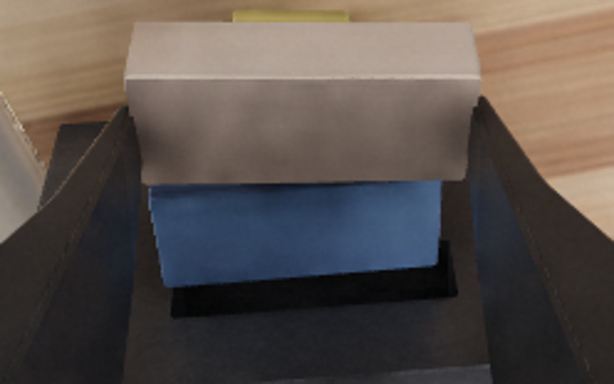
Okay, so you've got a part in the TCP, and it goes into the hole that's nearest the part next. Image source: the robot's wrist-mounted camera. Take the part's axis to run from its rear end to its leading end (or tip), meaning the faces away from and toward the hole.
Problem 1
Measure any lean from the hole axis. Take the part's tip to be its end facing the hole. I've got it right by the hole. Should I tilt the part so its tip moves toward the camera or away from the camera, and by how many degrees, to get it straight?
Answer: Tip toward the camera, 5°
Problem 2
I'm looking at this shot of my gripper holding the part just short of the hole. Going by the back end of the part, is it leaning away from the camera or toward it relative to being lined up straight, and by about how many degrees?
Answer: Toward the camera, 5°
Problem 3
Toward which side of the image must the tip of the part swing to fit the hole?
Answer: Right
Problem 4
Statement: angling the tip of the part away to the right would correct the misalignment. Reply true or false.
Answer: true
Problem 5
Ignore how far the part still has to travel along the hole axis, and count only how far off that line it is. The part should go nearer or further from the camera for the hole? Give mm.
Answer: Further, 3.3 mm.
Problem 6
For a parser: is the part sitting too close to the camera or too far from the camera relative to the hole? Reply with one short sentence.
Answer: It is too close to the camera.
